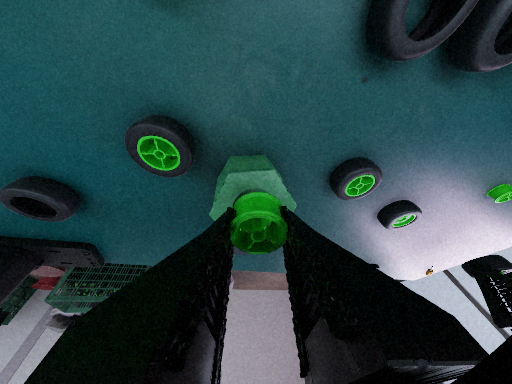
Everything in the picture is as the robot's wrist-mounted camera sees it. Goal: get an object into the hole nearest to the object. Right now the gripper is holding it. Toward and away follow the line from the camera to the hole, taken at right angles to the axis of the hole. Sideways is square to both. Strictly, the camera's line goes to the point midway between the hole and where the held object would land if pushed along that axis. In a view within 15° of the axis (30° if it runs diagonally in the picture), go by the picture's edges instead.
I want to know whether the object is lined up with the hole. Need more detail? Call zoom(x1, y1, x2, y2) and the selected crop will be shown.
zoom(220, 150, 320, 250)
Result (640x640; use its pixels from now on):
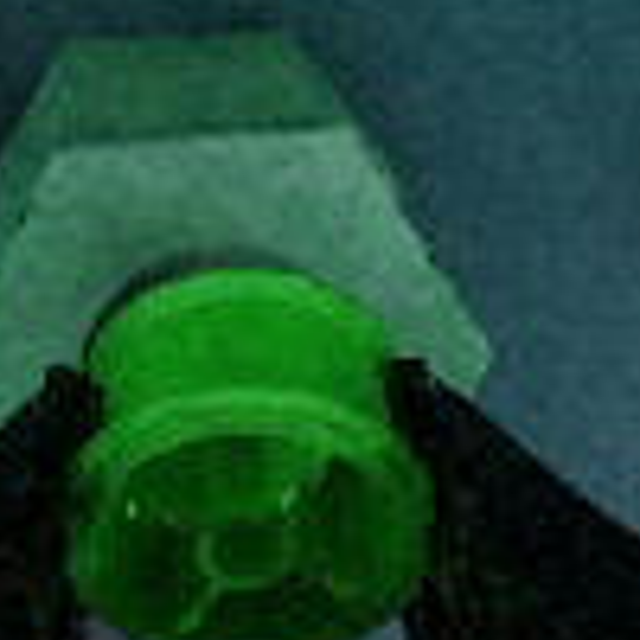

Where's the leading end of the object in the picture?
(243, 398)

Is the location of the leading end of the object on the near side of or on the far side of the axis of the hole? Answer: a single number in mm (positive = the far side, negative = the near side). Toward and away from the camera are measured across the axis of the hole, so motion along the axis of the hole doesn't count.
-4.7

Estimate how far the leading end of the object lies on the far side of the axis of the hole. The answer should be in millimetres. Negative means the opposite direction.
-4.7

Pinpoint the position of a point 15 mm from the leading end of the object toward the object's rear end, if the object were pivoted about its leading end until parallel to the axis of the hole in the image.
(267, 453)

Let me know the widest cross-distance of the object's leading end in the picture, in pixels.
322

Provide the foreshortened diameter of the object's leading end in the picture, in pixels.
253

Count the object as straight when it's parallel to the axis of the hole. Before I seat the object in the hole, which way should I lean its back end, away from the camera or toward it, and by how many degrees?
Toward the camera, by 15 degrees.

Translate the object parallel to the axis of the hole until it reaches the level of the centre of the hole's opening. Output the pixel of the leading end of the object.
(221, 344)

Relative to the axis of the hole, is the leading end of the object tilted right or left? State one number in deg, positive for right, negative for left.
13

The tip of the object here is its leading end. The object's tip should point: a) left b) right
a

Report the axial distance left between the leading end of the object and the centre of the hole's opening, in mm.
19.9

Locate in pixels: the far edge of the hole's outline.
(269, 502)

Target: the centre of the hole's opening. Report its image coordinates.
(221, 383)

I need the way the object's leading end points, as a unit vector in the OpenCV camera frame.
[0.00, -0.51, 0.86]
